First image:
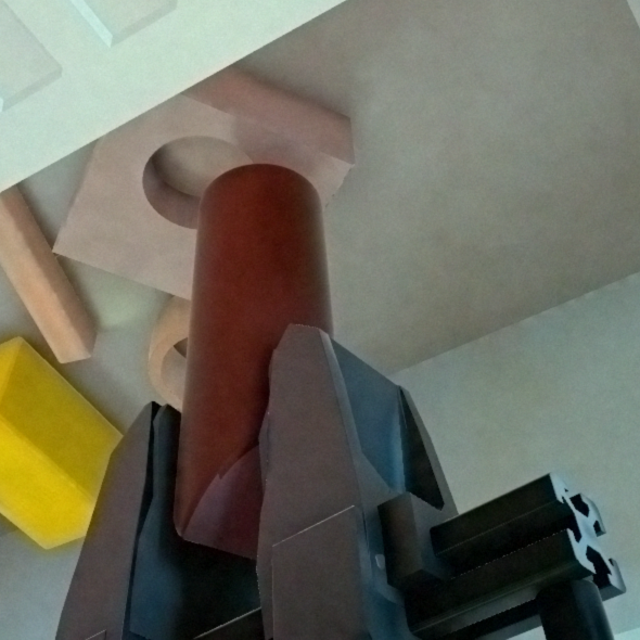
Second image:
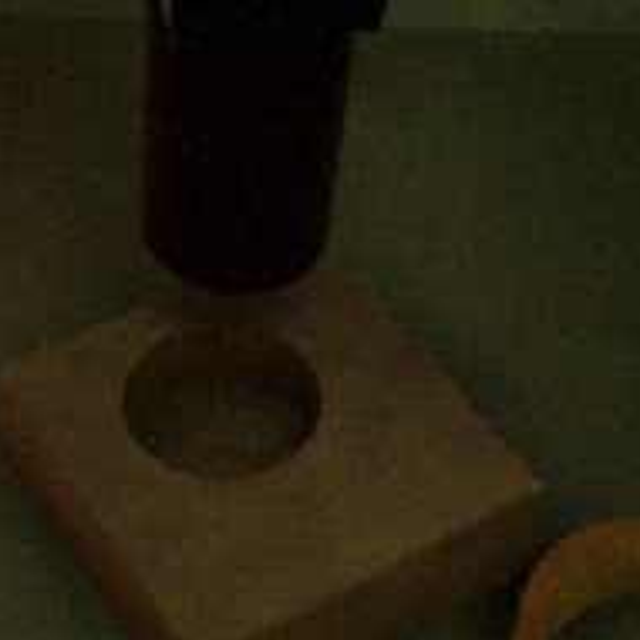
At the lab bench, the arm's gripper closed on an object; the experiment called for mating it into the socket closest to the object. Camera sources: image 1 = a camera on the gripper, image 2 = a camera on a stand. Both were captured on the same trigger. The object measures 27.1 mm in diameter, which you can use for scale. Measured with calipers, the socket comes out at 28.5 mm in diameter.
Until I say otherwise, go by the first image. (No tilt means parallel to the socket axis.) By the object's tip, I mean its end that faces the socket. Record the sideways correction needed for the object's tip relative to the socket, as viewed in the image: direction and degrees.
Right, 2°
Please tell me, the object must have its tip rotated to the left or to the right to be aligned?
To the right.
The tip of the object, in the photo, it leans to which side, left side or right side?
left
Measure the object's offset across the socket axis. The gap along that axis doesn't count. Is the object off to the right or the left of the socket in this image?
The right
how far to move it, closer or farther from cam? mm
farther, 8.8 mm
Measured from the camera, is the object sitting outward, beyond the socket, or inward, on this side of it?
Inward
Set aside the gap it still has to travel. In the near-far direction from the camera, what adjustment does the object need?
Move it farther from the camera.
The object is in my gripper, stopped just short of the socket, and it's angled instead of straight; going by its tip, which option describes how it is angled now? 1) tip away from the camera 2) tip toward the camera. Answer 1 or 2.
2
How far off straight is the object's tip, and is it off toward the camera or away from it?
4°, toward the camera
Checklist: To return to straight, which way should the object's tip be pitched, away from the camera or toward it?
The tip should be pitched 4° away from the camera.
